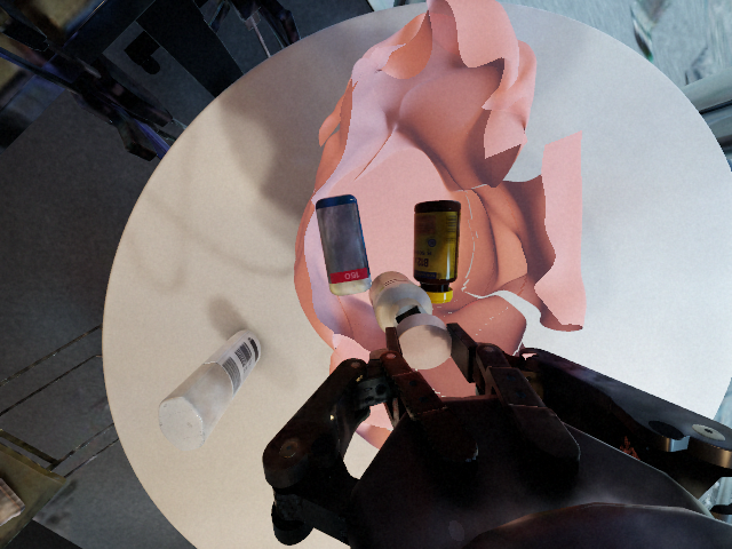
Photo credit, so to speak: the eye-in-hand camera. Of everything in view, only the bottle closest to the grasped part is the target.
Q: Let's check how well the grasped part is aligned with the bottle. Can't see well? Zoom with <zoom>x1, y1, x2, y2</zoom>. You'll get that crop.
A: <zoom>370, 260, 490, 380</zoom>
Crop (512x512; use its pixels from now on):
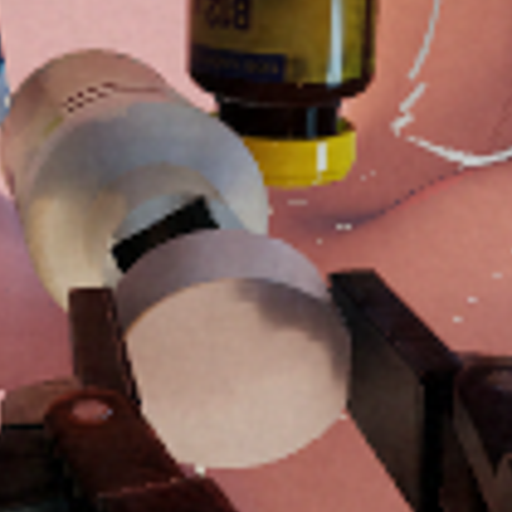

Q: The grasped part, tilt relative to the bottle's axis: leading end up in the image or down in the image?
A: Up

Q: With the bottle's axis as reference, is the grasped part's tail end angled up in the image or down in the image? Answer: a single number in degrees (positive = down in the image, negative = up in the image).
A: 12

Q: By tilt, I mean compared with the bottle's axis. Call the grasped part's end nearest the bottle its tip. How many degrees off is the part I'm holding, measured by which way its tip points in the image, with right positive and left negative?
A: 6°

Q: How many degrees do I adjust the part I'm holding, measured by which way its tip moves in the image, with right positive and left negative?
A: -6°

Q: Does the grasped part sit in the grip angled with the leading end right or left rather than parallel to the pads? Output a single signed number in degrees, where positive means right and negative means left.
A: 2

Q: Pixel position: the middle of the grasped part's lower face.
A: (216, 325)

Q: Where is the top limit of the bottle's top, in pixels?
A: (182, 191)

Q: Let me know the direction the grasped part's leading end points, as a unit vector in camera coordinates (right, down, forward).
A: [0.03, -0.39, 0.92]

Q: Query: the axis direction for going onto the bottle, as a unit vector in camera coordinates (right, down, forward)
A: [-0.09, -0.19, 0.98]

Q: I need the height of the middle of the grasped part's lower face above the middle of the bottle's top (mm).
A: 26.4 mm

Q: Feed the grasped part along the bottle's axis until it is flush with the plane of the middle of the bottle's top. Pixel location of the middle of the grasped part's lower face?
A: (174, 264)
